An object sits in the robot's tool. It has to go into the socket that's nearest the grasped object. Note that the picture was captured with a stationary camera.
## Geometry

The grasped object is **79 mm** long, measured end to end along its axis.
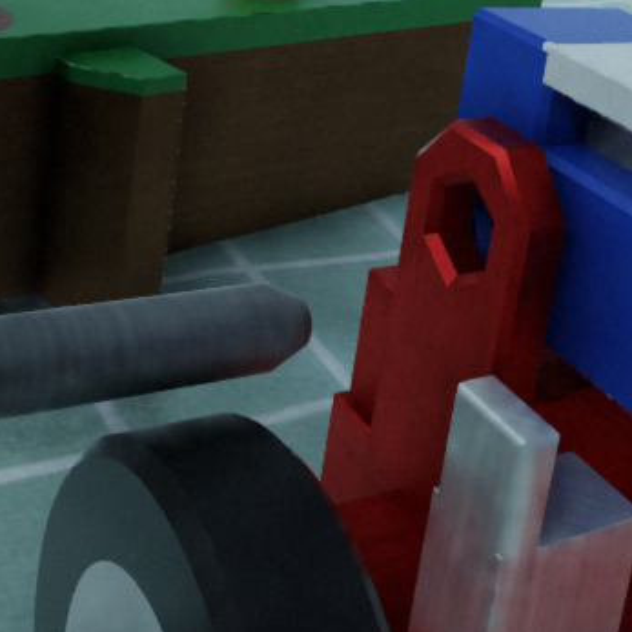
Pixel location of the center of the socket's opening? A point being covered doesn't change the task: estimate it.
(457, 228)
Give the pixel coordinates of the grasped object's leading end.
(301, 321)
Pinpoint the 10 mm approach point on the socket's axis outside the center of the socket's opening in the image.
(365, 239)
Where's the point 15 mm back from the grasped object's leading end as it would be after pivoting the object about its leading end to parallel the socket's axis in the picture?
(143, 346)
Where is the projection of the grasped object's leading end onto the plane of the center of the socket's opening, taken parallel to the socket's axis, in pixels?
(421, 302)
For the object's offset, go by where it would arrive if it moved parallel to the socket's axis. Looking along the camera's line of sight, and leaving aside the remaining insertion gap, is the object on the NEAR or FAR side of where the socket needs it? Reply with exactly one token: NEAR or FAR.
FAR
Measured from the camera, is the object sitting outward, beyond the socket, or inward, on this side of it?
Outward
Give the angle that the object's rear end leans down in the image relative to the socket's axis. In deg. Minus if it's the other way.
0
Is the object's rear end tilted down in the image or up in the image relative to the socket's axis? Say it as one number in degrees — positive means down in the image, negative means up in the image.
0
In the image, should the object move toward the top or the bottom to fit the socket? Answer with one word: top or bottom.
top
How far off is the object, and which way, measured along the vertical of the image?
6.4 mm toward the bottom
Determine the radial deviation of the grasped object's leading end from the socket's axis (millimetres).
10.1
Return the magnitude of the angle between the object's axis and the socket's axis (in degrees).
1
